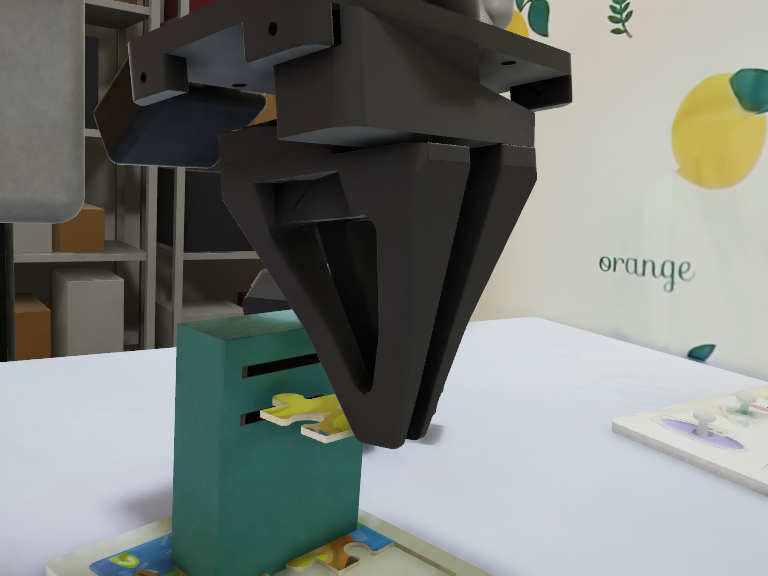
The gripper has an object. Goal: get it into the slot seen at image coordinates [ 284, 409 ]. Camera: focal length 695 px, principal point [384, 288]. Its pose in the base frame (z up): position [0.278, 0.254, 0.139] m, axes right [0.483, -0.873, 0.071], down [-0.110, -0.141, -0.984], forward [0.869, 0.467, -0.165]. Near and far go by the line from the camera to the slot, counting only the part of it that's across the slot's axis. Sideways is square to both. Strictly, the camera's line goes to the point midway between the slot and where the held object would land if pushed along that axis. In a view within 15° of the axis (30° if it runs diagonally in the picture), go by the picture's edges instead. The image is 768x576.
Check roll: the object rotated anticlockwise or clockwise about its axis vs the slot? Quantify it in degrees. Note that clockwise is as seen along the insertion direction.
0°

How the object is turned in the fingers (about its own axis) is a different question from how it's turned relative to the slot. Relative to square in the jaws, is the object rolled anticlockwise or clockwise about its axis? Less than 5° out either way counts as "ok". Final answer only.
ok

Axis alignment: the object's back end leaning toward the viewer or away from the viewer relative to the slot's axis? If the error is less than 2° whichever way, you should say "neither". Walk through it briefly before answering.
Leading end at [278, 397]
30 mm back along its center line: [342, 420]
If it were straight, that would be at [345, 425]
The difference has a component of 4.3 px toward the viewer
At about 2.29 px/mm, that's 4.3 / 2.29 = 1.9 mm
Its back end leans asin(1.9 / 30) = 4° that way, so its leading end points away from the viewer
Answer: Toward

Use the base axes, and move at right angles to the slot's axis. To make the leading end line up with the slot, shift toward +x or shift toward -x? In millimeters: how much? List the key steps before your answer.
Move toward the bottom of the picture ≈ 2.8 mm, along [-0.46, 0.11, -0.88]
Move away from the viewer ≈ 8.0 mm, along [0.86, -0.20, -0.48]
x: 2.8 × -0.46 + 8.0 × 0.86 = 5.6 mm
Answer: +x, 5.6 mm

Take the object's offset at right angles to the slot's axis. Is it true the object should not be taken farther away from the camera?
No

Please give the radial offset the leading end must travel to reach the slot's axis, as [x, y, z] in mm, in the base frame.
[5.5, -1.3, -6.3]

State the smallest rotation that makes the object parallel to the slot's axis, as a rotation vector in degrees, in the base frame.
[3, -1, 2]

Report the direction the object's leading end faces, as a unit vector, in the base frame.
[0.27, 0.96, -0.06]
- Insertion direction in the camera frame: [-0.74, -0.16, 0.66]
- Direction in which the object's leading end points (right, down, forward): [-0.71, -0.11, 0.69]
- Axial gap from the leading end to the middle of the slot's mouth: 3.8 mm
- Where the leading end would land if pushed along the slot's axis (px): [271, 394]
